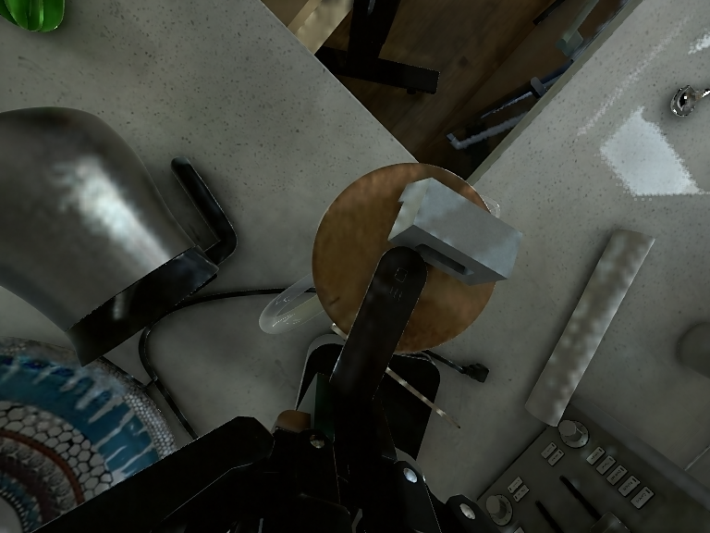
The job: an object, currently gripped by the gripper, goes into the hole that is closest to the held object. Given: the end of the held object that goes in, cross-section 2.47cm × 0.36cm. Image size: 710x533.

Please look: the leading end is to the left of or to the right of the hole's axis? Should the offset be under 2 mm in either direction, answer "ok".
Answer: left

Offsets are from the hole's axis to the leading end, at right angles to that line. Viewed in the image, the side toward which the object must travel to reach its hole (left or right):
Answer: Right

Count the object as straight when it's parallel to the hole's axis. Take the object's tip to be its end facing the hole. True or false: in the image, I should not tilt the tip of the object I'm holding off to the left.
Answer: False

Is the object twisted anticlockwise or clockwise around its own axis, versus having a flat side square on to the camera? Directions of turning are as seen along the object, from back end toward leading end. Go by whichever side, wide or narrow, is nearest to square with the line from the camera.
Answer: clockwise

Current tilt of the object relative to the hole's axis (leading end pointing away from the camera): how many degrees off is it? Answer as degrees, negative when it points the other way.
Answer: -3

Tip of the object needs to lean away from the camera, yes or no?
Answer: Yes

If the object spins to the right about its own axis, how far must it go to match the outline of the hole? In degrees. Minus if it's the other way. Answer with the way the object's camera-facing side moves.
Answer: 0
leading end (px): [412, 249]
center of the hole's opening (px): [444, 260]
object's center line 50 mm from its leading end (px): [368, 348]
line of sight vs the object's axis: 70 degrees
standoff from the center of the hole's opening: 1 mm
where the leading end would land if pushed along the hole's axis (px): [413, 248]
